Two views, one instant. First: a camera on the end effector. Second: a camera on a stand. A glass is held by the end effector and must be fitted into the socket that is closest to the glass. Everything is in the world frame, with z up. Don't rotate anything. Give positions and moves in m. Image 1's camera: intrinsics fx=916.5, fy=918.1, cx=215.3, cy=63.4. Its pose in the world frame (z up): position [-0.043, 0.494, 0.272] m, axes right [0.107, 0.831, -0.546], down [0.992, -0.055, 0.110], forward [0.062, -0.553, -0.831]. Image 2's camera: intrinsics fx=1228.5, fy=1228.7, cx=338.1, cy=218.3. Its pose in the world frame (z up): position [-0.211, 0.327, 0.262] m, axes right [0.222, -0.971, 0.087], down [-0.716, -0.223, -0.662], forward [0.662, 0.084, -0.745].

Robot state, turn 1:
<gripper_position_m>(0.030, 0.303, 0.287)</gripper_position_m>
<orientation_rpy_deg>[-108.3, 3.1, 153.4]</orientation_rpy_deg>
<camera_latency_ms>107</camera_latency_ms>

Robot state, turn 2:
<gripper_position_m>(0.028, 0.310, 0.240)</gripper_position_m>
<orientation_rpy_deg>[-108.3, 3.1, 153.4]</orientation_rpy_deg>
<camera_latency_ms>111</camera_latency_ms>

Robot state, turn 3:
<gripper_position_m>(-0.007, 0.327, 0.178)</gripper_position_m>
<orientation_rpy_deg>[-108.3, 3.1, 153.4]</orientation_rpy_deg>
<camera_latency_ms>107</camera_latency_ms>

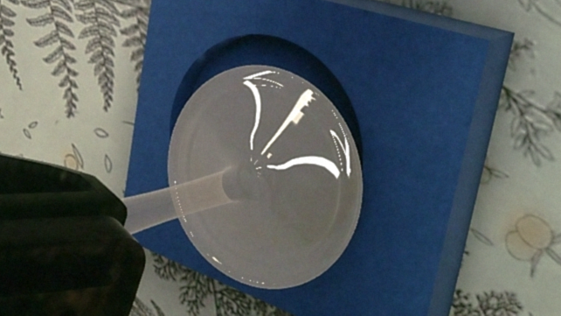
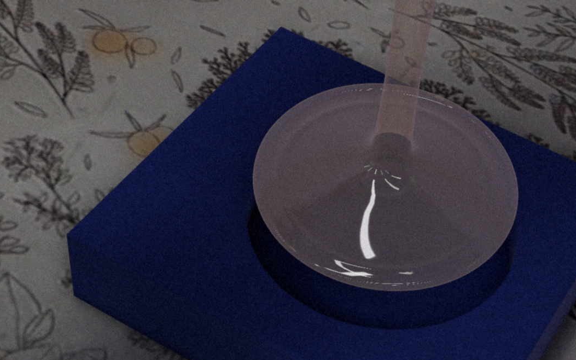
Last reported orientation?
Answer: [-108.3, 3.1, 153.4]

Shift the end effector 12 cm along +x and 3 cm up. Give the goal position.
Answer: (0.113, 0.327, 0.208)

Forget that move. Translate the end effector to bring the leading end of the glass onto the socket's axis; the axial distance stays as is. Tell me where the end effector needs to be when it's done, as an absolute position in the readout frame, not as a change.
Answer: (-0.016, 0.325, 0.178)

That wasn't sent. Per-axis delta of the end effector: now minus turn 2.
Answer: (-0.035, 0.017, -0.062)

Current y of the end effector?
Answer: 0.327
